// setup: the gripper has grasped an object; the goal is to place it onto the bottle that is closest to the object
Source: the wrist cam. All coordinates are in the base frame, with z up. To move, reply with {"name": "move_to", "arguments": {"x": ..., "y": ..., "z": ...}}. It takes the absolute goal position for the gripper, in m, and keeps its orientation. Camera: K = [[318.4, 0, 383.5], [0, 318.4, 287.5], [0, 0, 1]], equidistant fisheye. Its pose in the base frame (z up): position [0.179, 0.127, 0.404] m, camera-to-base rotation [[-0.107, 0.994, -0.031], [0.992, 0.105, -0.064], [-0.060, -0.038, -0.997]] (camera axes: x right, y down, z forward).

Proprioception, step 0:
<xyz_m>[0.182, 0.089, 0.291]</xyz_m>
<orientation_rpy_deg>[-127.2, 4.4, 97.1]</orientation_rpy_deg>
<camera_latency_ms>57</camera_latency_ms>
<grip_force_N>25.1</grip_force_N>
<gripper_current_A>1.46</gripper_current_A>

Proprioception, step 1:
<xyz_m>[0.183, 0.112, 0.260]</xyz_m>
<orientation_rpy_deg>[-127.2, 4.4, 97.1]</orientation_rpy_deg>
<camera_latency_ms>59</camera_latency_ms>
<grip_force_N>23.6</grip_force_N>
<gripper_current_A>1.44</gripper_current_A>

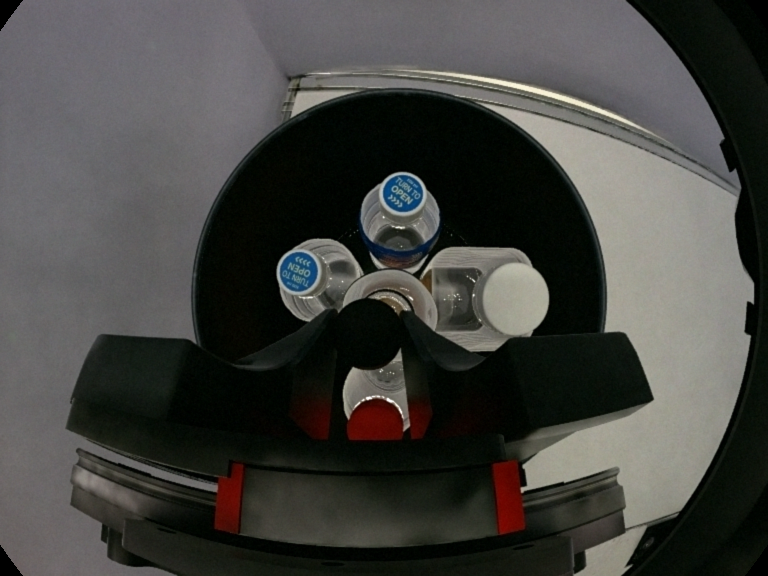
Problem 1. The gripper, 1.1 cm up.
{"name": "move_to", "arguments": {"x": 0.183, "y": 0.112, "z": 0.271}}
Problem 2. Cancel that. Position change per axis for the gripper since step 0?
[0.001, 0.023, -0.031]
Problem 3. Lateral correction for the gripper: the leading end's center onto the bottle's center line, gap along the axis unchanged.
{"name": "move_to", "arguments": {"x": 0.176, "y": 0.118, "z": 0.260}}
